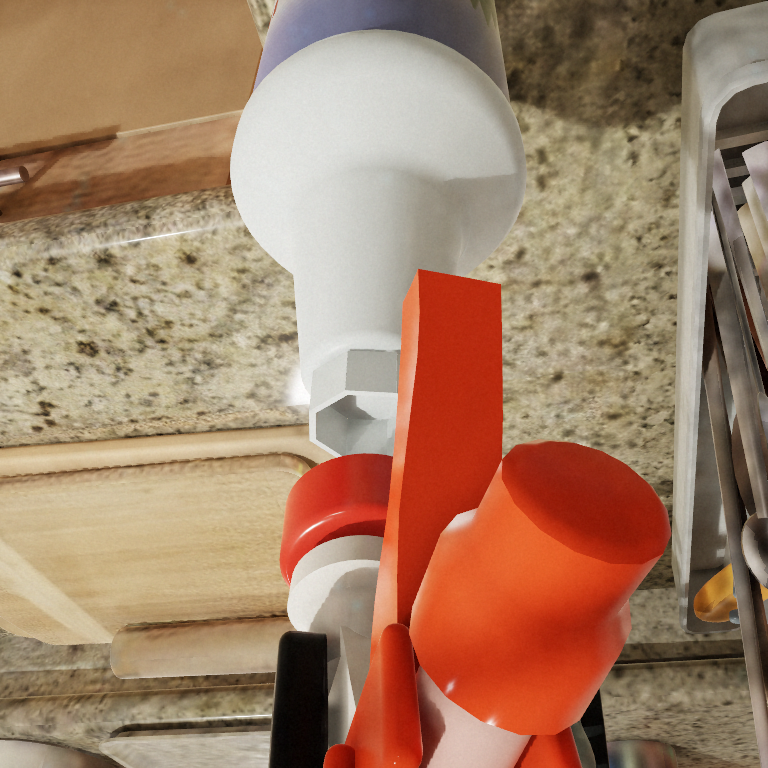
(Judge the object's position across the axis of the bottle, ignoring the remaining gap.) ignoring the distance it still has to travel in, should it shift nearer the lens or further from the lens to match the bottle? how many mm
nearer the lens, 2 mm
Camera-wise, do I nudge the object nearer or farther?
nearer
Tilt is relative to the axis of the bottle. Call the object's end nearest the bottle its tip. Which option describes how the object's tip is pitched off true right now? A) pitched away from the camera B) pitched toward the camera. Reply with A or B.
A
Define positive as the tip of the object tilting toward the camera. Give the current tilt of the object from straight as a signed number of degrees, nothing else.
-14
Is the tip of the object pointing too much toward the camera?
No
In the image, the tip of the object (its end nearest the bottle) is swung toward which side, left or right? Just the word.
left
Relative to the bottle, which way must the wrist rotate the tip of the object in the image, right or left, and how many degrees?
Right, 2 degrees
